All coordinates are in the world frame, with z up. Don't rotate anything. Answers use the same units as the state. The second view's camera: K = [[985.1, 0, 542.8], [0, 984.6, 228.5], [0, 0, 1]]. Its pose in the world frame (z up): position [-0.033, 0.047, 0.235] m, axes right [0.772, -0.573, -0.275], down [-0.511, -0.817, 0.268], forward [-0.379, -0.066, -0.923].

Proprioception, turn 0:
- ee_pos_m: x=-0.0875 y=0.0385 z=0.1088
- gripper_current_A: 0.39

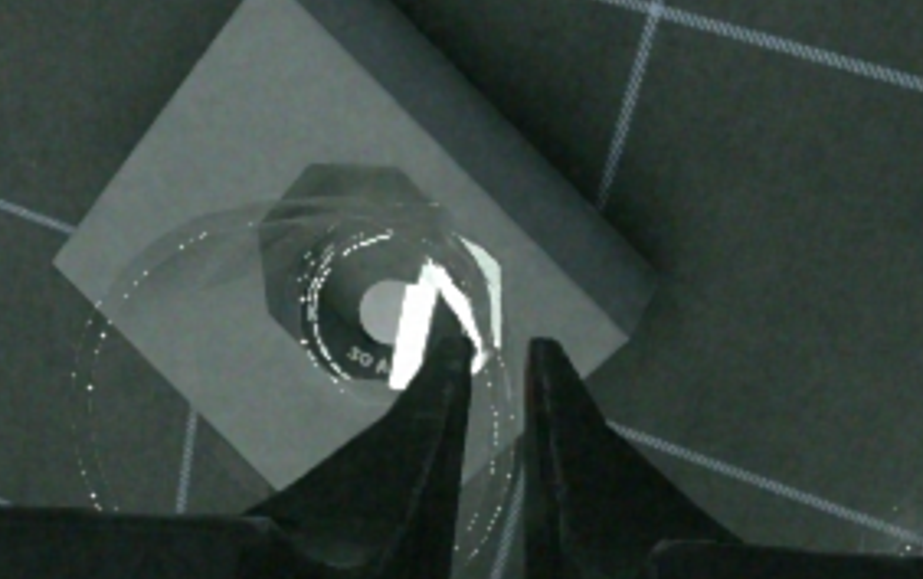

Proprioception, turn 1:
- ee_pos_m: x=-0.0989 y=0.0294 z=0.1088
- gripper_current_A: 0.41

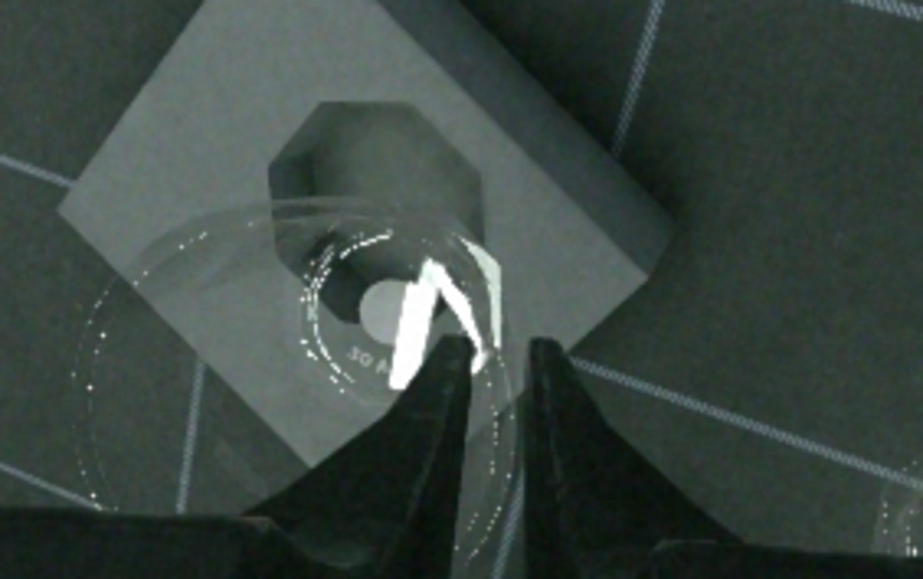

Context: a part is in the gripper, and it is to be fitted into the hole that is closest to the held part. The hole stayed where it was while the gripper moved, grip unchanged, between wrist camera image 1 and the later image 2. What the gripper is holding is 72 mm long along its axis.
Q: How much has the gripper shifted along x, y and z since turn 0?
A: x=-0.0114 y=-0.0091 z=0.0000
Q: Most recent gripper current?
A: 0.41 A
